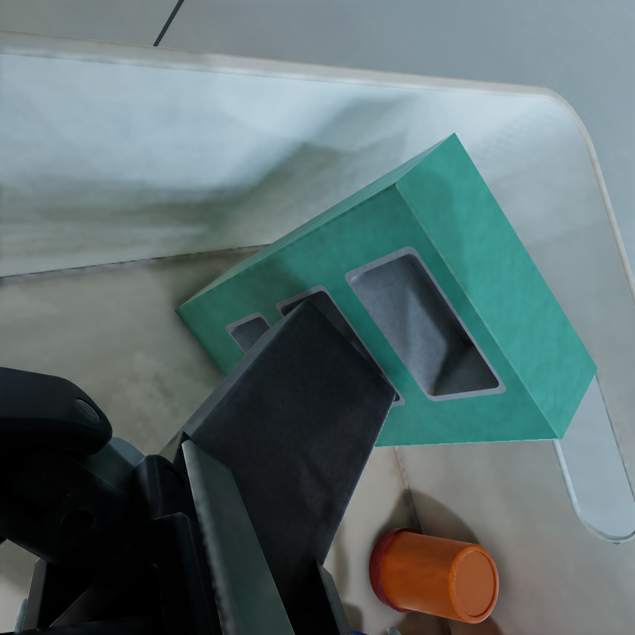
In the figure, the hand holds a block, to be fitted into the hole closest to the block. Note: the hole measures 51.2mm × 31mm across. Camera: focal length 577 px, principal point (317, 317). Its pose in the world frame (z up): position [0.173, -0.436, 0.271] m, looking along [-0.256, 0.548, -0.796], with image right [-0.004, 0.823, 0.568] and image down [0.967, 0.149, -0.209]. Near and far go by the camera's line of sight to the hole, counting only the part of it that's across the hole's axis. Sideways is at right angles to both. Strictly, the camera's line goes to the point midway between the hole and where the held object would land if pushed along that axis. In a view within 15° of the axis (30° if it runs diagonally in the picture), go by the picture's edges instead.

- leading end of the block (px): (330, 361)
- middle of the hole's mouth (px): (338, 353)
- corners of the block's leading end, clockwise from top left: (264, 332), (309, 295), (399, 391), (348, 420)
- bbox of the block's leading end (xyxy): [264, 295, 399, 420]
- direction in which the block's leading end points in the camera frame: [0.37, -0.49, 0.79]
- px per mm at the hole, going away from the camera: 1.5
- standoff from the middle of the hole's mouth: 5.2 mm
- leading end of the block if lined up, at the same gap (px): (330, 361)
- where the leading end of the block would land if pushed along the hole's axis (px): (338, 353)
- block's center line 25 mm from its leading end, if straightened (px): (289, 404)
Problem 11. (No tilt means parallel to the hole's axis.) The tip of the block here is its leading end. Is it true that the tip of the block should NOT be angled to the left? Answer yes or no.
yes
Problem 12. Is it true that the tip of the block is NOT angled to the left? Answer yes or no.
no
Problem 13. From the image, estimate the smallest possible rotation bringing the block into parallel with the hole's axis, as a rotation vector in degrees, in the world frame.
[13, 13, -1]
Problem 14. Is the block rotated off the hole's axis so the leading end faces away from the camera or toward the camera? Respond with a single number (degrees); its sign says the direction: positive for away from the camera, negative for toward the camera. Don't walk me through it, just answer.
17
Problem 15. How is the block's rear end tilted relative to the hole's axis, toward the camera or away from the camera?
toward
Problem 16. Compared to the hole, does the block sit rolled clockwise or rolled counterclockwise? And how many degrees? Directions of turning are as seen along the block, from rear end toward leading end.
counterclockwise, 8°
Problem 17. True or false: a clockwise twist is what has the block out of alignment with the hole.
False
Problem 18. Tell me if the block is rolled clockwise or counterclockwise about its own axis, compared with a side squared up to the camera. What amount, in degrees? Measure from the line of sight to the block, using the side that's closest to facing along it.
clockwise, 18°
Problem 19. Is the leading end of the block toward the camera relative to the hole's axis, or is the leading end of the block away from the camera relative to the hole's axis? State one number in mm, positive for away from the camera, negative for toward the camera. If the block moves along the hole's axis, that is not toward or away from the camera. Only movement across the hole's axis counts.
0.3
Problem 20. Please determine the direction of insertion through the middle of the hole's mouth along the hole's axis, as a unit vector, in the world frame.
[-0.70, 0.71, 0.00]
